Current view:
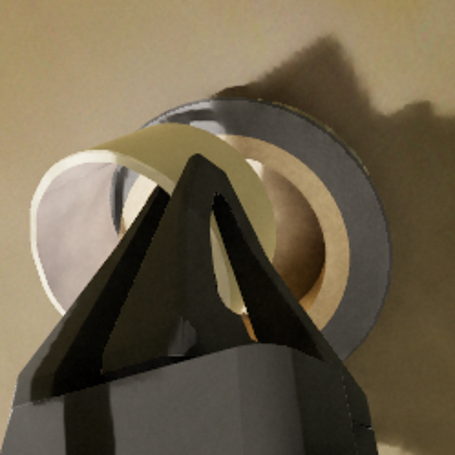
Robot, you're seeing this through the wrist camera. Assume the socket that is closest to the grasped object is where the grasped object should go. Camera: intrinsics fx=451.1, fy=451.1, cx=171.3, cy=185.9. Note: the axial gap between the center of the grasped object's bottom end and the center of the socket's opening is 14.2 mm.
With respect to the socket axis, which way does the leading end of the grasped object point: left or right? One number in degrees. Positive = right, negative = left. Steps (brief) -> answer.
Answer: Leading end at [181, 219]
10 mm back along its center line: [169, 228]
If it were straight, that would be at [173, 224]
The difference has a component of 4.0 px left
At about 2.28 px/mm, that's 4.0 / 2.28 = 1.8 mm
Its tail end leans asin(1.8 / 10) = 10° that way, so its leading end points right
Answer: 10
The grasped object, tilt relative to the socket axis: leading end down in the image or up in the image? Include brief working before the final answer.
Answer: Leading end at [181, 219]
10 mm back along its center line: [169, 228]
If it were straight, that would be at [173, 224]
The difference has a component of 3.8 px down in the image
At about 2.35 px/mm, that's 3.8 / 2.35 = 1.6 mm
Its tail end leans asin(1.6 / 10) = 9° that way, so its leading end points up in the image
Answer: up
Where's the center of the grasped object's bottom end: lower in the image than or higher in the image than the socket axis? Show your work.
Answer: Leading end at [181, 219], socket at [224, 251]
Gap along the axis ≈ 14.2 mm
Pushed straight in, it lands at [191, 212]
Its miss has a component of 36.1 px up in the image
Scale that way ≈ 2.11 px/mm
Offset = 36.1 / 2.11 = 17.1 mm
Answer: higher
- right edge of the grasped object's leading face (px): [276, 235]
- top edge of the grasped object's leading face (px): [173, 122]
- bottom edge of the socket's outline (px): [222, 341]
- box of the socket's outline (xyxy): [136, 155, 326, 342]
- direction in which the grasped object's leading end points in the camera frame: [0.50, -0.30, 0.81]
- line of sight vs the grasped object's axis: 37°
